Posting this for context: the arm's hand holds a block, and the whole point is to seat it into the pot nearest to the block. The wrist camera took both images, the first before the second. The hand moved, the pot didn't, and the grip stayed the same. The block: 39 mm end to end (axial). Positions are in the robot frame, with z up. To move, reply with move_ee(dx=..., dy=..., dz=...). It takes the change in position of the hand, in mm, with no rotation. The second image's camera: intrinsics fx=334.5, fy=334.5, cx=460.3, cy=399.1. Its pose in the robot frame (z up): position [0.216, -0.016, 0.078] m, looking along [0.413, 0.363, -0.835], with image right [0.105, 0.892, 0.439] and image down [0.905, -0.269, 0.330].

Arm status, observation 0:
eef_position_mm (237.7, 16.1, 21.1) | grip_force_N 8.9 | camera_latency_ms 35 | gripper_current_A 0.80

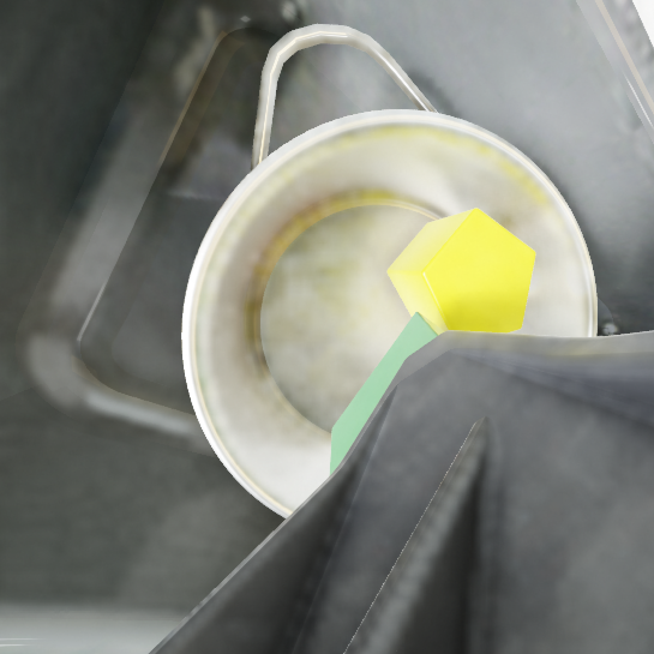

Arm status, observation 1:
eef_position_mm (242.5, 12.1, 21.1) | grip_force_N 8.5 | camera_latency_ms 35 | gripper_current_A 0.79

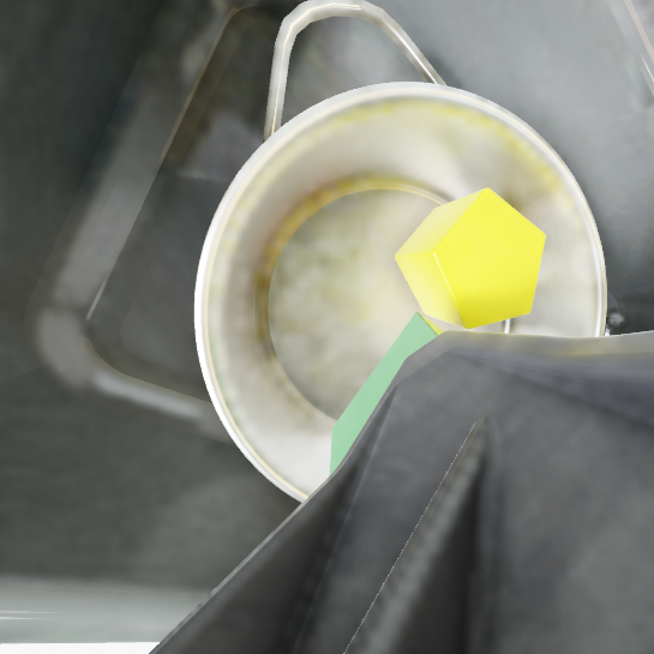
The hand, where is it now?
(242.5, 12.1, 21.1)
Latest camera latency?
35 ms
